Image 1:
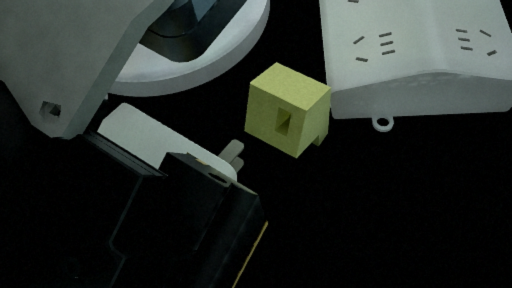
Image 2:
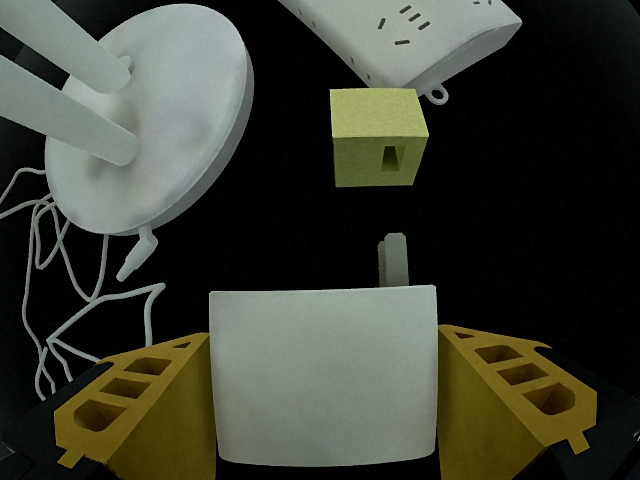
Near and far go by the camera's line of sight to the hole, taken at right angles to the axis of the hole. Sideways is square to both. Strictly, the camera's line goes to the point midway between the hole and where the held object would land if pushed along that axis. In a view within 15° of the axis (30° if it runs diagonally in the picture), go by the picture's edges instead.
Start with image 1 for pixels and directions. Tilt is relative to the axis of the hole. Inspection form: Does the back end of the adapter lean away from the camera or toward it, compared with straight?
The back end leans 10.4° away from the camera.

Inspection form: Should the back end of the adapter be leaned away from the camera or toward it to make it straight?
The back end should be leaned 10.4° toward the camera.

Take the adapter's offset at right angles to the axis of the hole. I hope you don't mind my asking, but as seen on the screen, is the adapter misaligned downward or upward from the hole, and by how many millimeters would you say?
Upward, 3.7 mm

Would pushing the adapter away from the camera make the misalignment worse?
Yes

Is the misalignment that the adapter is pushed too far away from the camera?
Yes

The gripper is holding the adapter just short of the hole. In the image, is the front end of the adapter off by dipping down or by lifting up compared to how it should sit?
up

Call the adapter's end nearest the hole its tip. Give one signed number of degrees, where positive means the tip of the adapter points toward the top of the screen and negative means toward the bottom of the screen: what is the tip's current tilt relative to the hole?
5.7
